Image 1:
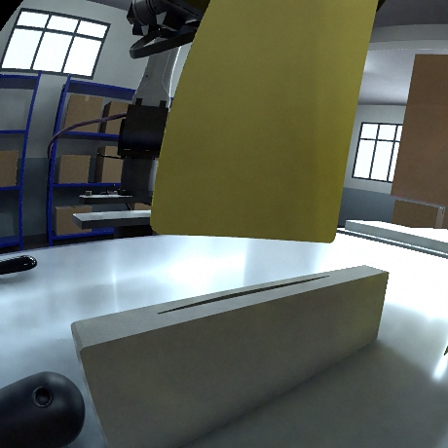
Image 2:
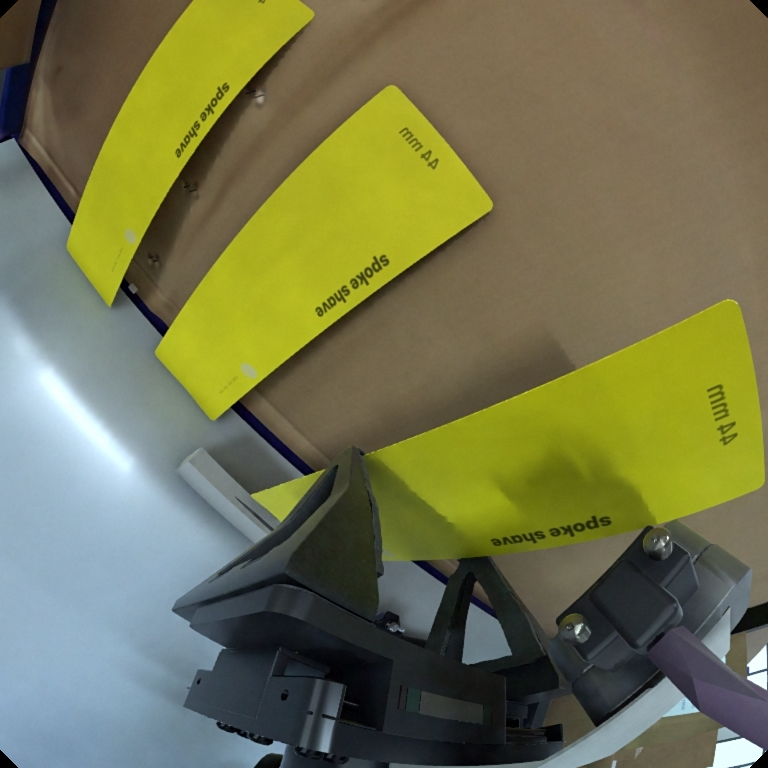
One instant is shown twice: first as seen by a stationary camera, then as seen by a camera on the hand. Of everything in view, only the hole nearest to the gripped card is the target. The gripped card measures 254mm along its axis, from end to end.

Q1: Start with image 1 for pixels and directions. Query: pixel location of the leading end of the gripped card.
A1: [263, 239]
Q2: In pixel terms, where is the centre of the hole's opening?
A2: [260, 289]
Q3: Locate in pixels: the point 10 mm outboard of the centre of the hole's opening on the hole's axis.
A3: [263, 260]
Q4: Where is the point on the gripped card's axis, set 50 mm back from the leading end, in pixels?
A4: [291, 87]
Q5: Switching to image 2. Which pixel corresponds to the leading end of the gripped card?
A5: [290, 530]
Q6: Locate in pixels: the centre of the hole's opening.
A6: [273, 530]
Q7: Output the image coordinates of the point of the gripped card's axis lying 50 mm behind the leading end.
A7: [327, 526]
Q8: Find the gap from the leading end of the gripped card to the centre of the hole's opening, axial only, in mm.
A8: 18 mm
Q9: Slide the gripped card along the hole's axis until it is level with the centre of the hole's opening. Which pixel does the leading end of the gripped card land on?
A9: [278, 530]
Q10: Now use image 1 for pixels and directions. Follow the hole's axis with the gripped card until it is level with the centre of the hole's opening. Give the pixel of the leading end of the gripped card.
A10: [258, 293]
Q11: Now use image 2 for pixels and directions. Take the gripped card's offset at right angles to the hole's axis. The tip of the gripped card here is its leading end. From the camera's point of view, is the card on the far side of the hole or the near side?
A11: The far side
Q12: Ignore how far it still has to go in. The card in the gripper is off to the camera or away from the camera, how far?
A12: Away from the camera, 4 mm.
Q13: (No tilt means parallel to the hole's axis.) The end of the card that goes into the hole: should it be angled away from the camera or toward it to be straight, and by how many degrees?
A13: Toward the camera, 6°
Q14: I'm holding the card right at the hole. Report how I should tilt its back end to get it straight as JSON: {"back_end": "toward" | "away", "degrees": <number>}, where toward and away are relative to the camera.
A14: {"back_end": "away", "degrees": 6}
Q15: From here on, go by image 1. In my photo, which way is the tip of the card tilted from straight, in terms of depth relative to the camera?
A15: Toward the camera
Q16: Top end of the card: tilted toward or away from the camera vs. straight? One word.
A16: away
